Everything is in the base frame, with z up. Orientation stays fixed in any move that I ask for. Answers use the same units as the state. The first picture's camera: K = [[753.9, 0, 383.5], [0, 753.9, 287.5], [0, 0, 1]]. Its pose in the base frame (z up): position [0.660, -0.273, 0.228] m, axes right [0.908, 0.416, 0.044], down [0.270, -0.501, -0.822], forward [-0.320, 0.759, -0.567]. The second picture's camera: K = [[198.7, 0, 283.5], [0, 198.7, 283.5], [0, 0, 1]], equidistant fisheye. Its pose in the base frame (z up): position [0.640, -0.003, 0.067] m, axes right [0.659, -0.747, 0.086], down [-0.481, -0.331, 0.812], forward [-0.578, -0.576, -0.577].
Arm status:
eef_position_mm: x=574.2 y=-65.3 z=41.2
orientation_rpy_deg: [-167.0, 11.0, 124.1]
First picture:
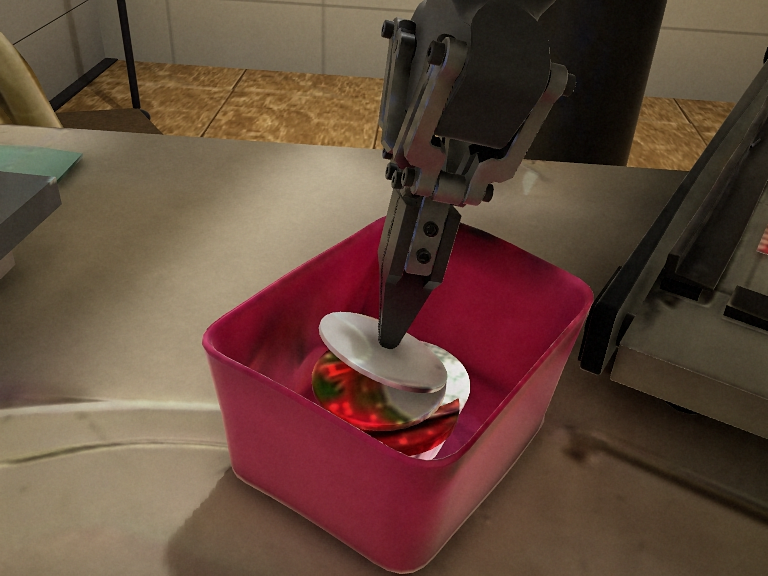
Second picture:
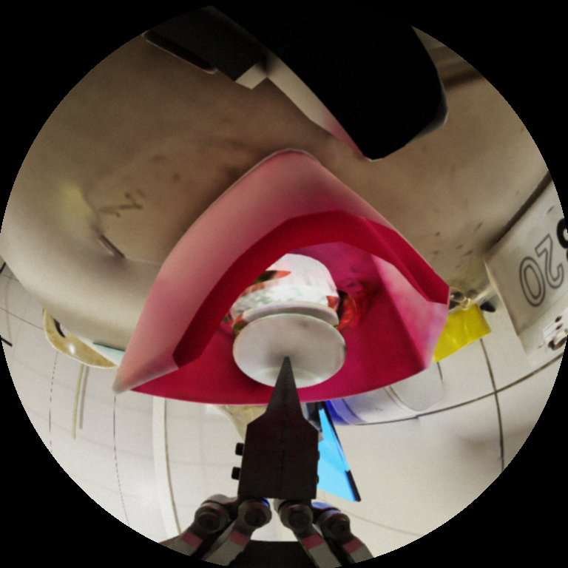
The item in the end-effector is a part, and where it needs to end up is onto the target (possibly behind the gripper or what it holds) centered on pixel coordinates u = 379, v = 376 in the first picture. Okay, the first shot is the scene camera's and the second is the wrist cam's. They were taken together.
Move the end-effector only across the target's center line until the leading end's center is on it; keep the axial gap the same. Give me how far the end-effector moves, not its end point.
x=-0.9 y=-0.1 z=0.0
